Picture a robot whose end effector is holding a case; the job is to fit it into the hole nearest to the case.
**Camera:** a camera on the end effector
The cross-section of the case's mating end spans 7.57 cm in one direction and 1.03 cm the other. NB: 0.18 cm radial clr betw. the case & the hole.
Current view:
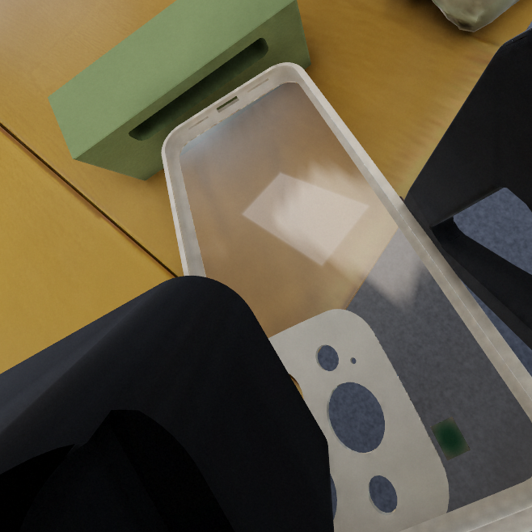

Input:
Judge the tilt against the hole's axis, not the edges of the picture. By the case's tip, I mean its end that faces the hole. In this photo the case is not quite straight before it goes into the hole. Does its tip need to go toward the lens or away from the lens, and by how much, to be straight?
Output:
Toward the lens, 20°

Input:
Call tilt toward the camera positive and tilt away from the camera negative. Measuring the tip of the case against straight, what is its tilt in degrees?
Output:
-20°

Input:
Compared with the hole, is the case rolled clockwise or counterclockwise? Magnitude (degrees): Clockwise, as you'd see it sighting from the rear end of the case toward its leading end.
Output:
Counterclockwise, 1°

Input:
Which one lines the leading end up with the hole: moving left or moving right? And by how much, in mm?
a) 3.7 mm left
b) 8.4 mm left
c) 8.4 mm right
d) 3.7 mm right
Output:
b

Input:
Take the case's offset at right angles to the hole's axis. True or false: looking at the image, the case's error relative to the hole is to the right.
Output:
True

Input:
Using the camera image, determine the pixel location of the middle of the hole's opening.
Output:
[199, 92]

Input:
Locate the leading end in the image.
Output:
[226, 101]

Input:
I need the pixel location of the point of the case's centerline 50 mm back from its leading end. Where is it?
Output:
[259, 180]

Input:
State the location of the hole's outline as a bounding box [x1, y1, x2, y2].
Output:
[125, 35, 270, 142]

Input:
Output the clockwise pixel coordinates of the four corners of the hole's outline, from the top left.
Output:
[125, 134], [263, 35], [270, 51], [143, 142]

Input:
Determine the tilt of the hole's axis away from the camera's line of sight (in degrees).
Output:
55°

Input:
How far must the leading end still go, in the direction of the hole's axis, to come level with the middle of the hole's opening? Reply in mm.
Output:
11.9 mm

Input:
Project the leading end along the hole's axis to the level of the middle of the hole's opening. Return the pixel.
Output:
[214, 83]
